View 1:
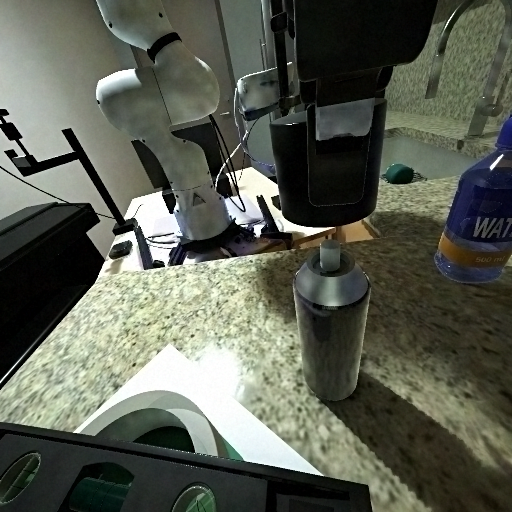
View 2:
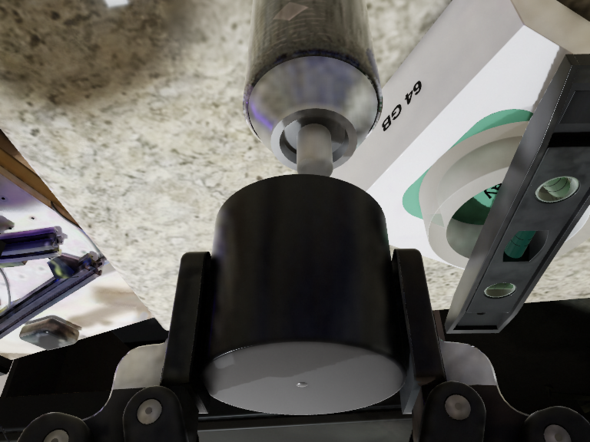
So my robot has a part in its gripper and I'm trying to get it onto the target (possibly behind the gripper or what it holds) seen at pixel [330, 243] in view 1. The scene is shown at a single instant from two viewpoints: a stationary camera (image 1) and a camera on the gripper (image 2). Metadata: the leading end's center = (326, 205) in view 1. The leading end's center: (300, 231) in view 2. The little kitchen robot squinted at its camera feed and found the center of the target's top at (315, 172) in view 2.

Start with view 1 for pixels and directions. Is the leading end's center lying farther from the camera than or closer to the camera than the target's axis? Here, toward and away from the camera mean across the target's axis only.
Farther
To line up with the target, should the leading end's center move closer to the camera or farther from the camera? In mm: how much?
5 mm closer
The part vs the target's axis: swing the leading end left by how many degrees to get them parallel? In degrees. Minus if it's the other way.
+1
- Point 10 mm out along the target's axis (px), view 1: (330, 229)
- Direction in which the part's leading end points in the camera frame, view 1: [0.19, 0.80, 0.56]
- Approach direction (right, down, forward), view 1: [0.18, 0.80, 0.57]
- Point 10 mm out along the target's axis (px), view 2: (316, 194)
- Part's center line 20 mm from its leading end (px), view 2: (300, 288)
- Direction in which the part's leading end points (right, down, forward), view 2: [0.00, -0.79, 0.61]
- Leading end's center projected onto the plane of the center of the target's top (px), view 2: (299, 176)
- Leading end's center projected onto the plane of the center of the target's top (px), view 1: (326, 239)
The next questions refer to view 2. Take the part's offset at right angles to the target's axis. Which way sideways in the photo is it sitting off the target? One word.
left
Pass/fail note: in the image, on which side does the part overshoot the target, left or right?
Left
